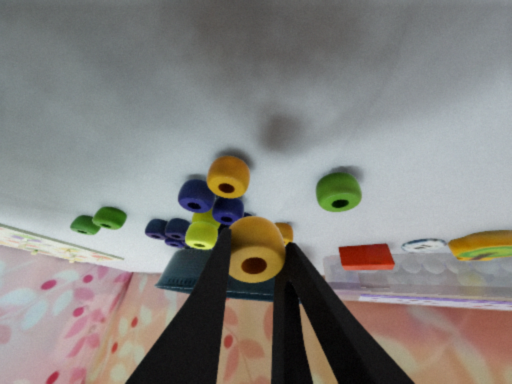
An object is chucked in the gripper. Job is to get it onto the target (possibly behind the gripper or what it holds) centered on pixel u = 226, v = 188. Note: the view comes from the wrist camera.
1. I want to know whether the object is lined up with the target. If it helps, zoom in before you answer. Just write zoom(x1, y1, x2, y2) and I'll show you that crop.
zoom(180, 130, 370, 320)
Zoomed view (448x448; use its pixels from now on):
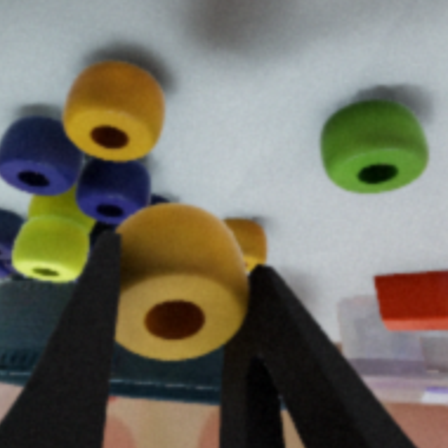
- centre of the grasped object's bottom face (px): x=171, y=246
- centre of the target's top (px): x=109, y=138
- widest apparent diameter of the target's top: 92 px
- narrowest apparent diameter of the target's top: 52 px
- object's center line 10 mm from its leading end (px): x=173, y=282
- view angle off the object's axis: 44°
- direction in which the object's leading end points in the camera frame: [-0.05, -0.49, 0.87]
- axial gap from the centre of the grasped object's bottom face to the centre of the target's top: 31 mm
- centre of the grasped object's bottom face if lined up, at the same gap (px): x=84, y=246
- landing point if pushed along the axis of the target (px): x=183, y=132
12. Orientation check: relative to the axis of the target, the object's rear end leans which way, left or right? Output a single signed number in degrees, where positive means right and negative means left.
+3
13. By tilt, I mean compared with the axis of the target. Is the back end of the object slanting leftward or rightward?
It slants rightward.
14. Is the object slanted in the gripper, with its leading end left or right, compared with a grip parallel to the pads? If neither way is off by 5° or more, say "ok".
ok
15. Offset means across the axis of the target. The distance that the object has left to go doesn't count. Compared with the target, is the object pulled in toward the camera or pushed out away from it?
Pulled in
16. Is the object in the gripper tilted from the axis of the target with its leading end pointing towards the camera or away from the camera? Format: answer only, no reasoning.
away
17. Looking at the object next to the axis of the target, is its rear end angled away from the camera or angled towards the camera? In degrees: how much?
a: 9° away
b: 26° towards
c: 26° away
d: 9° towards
b
